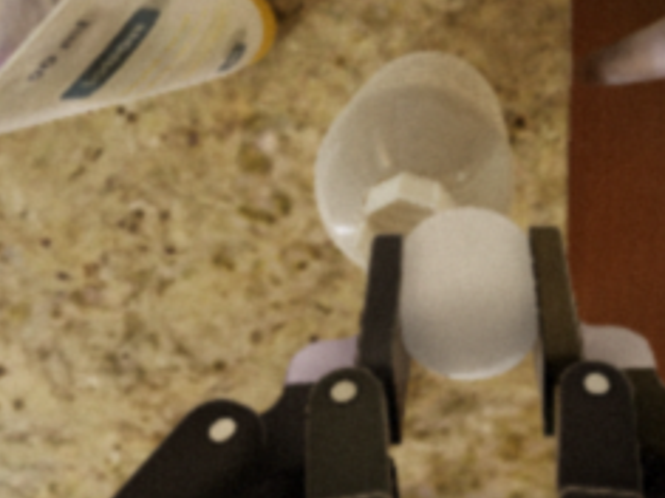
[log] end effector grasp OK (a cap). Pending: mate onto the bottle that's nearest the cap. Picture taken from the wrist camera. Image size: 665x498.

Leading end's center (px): [467, 262]
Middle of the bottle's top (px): [403, 243]
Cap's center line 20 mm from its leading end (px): [469, 327]
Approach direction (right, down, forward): [0.00, -0.17, 0.99]
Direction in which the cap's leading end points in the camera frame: [-0.01, -0.45, 0.89]
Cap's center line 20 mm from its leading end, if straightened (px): [468, 300]
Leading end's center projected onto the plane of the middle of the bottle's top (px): [467, 252]

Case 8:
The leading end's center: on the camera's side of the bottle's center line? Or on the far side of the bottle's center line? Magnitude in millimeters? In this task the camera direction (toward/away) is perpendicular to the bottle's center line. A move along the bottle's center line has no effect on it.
Far side, 1 mm

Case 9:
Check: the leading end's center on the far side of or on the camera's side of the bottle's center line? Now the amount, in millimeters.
Far side, 1 mm

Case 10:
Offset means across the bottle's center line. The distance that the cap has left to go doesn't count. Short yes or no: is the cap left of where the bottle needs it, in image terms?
No

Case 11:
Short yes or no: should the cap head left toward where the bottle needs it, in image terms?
Yes

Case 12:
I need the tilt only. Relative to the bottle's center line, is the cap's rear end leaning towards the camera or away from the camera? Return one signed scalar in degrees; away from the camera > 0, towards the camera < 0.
17

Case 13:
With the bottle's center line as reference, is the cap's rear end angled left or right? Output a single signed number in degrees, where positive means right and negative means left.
2

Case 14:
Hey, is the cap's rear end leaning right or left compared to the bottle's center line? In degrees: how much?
Right, 2°
